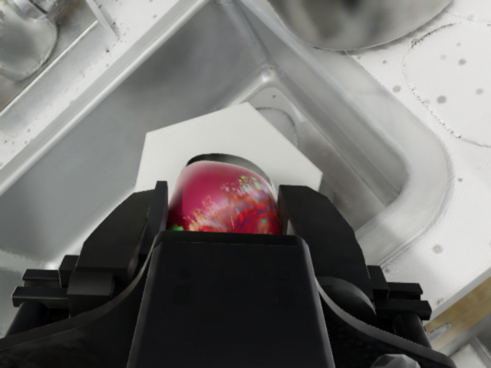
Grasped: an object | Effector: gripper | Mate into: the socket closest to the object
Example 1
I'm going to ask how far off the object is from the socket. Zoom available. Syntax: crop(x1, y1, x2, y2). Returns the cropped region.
crop(110, 130, 310, 330)
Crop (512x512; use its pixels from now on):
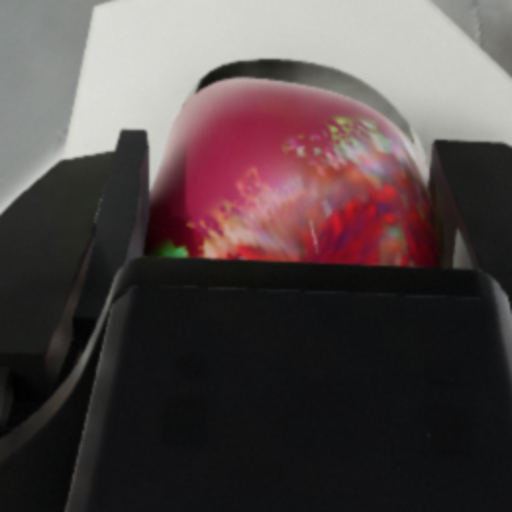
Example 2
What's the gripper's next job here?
It's lined up and straight, so slide it straight in.
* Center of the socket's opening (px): (292, 188)
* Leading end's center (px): (290, 215)
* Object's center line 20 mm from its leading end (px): (289, 241)
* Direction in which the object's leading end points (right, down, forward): [-0.04, -0.11, 0.99]
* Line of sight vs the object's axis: 10°
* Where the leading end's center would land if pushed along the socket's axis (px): (291, 187)
